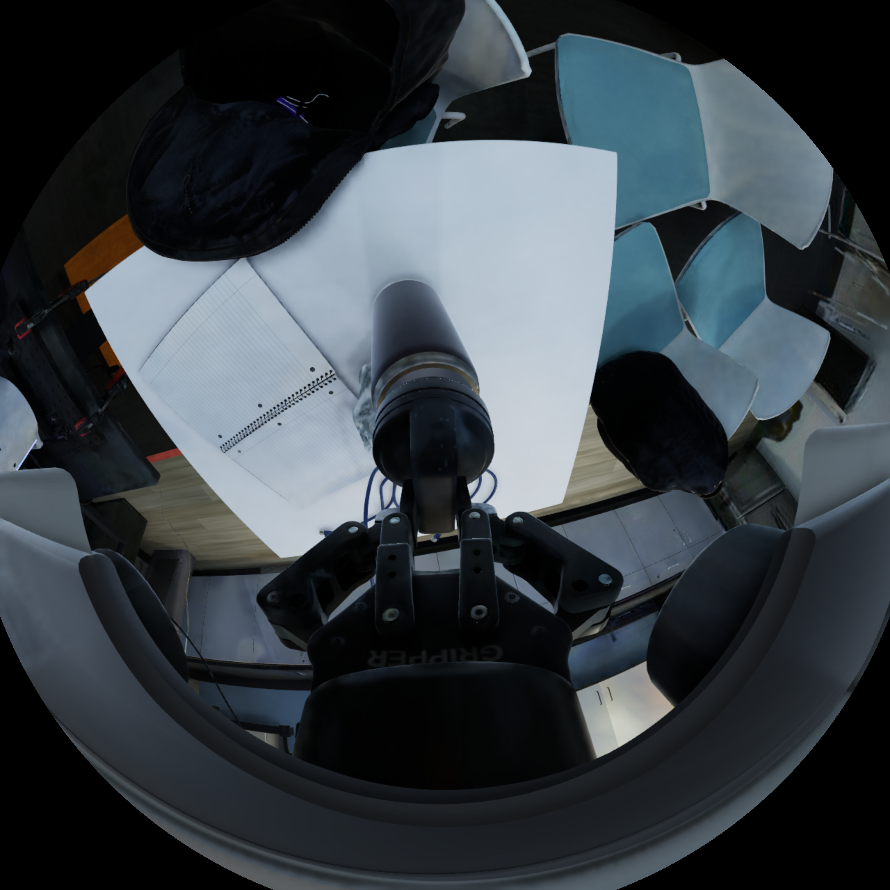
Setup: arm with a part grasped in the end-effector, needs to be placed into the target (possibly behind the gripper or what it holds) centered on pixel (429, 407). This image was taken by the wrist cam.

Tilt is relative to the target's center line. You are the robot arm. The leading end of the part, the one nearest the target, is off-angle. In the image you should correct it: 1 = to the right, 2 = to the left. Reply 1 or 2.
2
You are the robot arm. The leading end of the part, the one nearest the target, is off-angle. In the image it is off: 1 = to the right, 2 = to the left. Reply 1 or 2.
1
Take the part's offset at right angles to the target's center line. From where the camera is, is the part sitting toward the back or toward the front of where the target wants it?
front
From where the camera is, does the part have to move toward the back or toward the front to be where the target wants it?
back
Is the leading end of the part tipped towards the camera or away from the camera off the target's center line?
away
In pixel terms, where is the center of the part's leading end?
[432, 418]
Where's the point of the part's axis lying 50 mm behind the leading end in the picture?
[434, 473]
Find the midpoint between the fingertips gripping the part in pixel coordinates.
[435, 491]
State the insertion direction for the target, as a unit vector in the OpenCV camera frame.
[-0.18, -0.70, 0.70]
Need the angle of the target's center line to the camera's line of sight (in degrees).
39°
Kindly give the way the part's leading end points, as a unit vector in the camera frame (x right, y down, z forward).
[-0.05, -0.70, 0.72]
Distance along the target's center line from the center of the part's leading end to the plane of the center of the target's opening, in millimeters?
18.9 mm
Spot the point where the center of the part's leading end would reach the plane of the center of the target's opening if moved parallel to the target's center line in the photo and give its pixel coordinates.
[428, 402]
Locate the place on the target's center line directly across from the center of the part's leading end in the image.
[433, 424]
